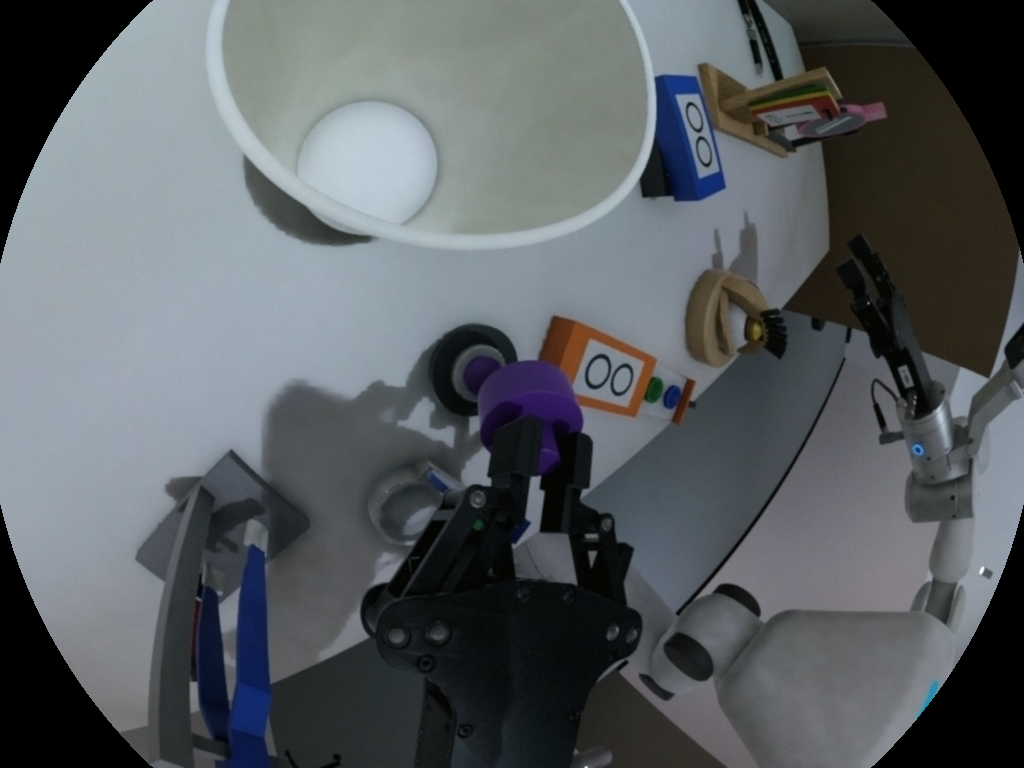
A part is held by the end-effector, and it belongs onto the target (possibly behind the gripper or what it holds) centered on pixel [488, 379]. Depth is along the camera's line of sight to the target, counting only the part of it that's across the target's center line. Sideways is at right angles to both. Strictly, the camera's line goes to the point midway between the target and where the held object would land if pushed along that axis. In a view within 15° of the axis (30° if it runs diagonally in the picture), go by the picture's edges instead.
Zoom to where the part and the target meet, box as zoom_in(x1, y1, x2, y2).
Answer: zoom_in(420, 330, 630, 540)
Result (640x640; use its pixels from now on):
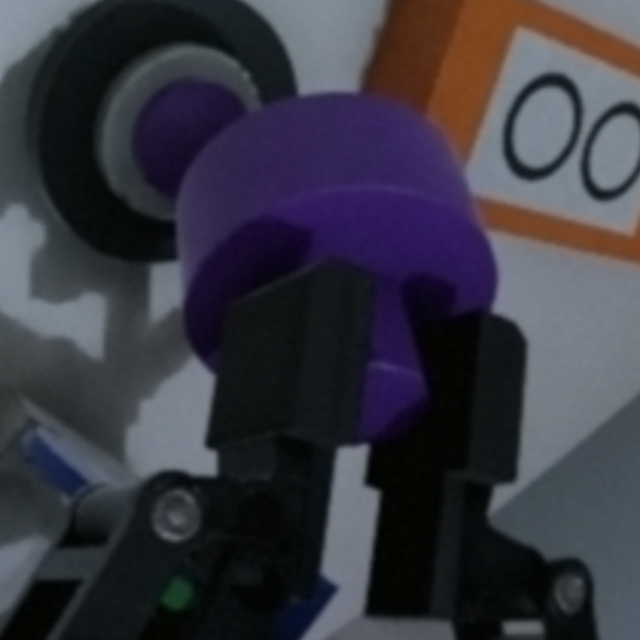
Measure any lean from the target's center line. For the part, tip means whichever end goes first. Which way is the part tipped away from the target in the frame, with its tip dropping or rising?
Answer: rising
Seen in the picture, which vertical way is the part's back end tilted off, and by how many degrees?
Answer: Down, 30°
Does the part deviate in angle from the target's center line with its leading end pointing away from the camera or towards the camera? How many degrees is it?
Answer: Away, 7 degrees
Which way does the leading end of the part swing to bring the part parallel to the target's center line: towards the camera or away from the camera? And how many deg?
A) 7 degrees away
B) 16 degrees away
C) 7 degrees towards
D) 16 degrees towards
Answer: C
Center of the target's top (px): [209, 150]
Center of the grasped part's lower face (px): [322, 209]
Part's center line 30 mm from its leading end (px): [359, 387]
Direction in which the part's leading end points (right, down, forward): [-0.11, -0.63, 0.77]
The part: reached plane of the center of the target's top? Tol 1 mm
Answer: No
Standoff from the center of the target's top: 33.3 mm
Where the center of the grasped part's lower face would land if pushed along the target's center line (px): [204, 138]
